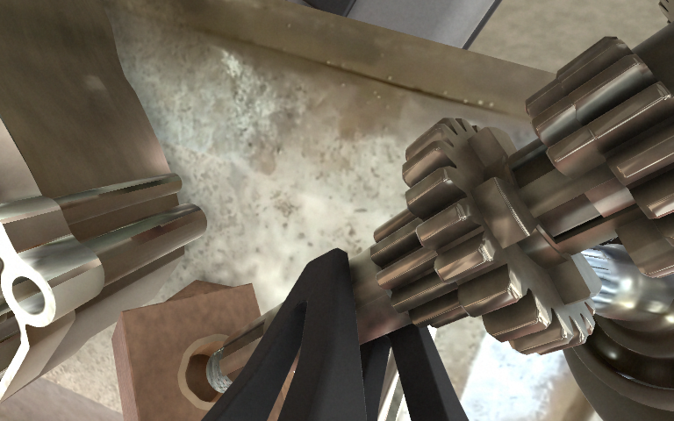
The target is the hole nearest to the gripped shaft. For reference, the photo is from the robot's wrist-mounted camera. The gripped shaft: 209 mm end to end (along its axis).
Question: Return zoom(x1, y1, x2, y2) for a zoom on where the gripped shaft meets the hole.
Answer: zoom(140, 271, 290, 421)
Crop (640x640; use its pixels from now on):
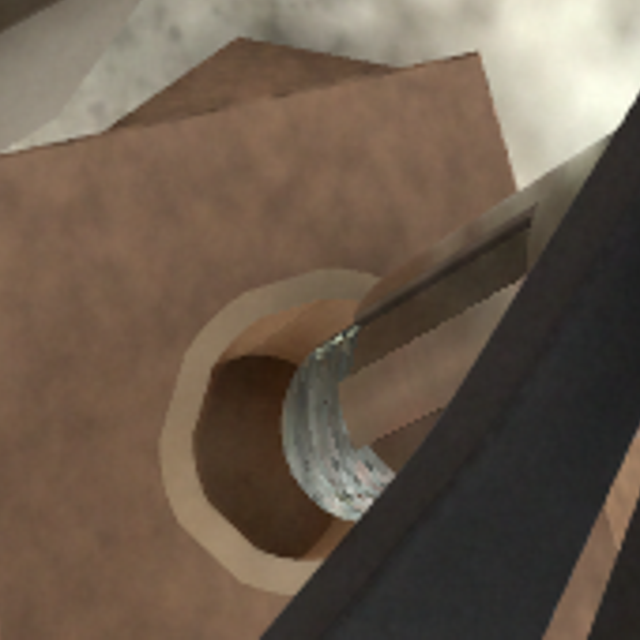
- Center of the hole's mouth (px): (322, 424)
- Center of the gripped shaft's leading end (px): (365, 424)
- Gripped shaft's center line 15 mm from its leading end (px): (445, 382)
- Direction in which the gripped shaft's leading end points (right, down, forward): [-0.63, 0.49, 0.61]
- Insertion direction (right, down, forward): [-0.50, 0.45, 0.74]
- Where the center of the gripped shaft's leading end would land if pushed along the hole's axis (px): (358, 427)

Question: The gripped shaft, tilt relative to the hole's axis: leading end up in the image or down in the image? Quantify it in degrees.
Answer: 0°

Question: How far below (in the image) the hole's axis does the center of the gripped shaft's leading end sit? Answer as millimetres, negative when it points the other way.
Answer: 1.8

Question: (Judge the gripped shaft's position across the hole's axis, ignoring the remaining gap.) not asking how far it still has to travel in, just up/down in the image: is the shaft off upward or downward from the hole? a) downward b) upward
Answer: a

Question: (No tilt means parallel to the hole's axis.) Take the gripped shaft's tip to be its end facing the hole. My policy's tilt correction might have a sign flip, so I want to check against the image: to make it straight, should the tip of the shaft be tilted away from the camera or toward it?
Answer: The tip should be tilted away from the camera.

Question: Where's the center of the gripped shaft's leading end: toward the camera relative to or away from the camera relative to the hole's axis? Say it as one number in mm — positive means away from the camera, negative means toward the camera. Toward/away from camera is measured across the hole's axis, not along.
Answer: 2.9

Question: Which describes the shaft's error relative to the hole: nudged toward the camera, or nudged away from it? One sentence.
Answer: It's nudged away from the camera.
